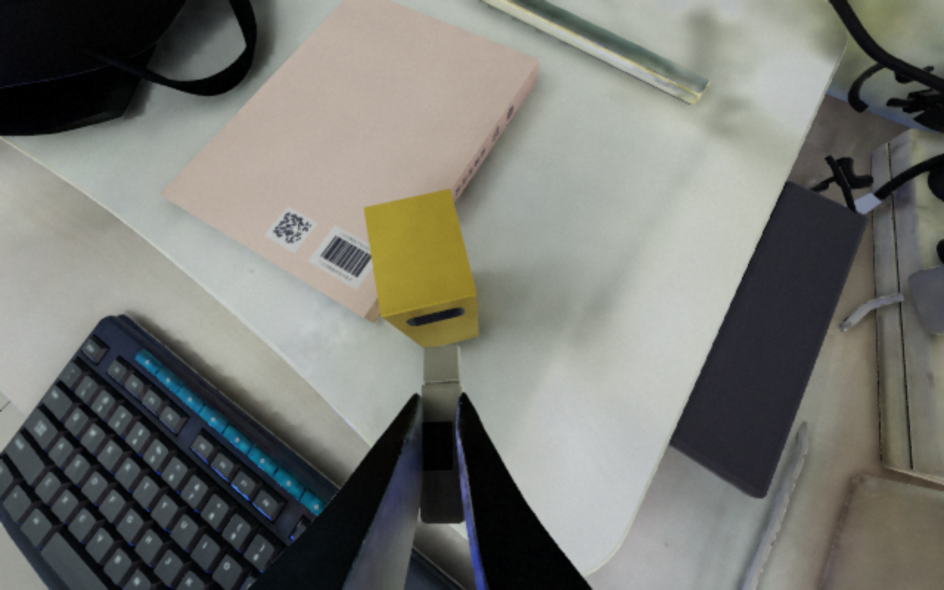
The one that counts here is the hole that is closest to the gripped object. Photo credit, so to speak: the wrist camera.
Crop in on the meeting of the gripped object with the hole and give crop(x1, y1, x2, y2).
crop(270, 270, 560, 560)
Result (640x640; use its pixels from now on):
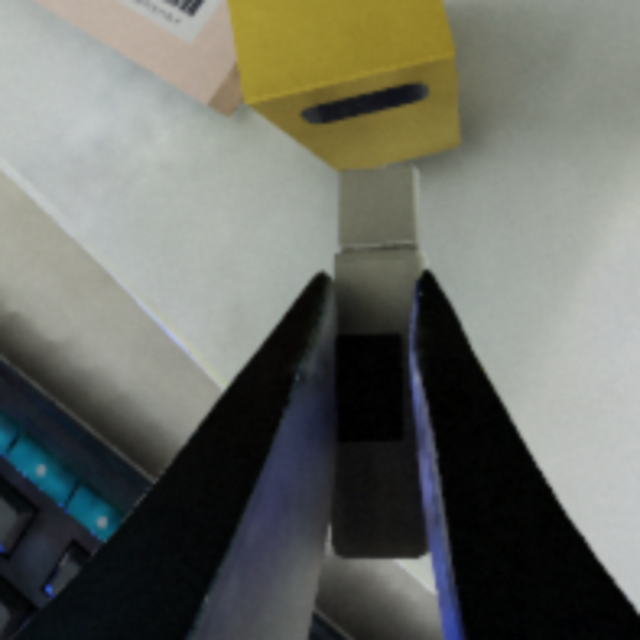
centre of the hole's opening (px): (366, 104)
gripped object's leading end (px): (378, 169)
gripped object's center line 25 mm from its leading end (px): (381, 338)
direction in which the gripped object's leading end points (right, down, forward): [-0.04, -0.94, 0.33]
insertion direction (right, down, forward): [-0.23, -0.93, 0.29]
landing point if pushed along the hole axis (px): (363, 97)
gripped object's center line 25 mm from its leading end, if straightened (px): (413, 333)

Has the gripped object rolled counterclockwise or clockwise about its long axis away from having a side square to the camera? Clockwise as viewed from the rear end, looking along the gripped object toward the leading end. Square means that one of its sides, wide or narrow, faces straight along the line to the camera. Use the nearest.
counterclockwise

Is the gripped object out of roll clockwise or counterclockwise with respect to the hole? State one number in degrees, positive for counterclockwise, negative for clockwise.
7.2

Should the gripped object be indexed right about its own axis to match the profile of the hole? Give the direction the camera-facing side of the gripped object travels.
yes

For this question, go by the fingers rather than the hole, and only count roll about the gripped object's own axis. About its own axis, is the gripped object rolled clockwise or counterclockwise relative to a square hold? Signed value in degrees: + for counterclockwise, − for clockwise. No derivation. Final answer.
8.4

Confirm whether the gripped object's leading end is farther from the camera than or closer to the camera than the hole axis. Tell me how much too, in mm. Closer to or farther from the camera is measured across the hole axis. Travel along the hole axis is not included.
Hard to tell from this view: somewhere between 13.0 mm closer and 3.0 mm closer. A closer look or another angle would help.

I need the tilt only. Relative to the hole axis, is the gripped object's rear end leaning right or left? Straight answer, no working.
left
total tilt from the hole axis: 11.0°
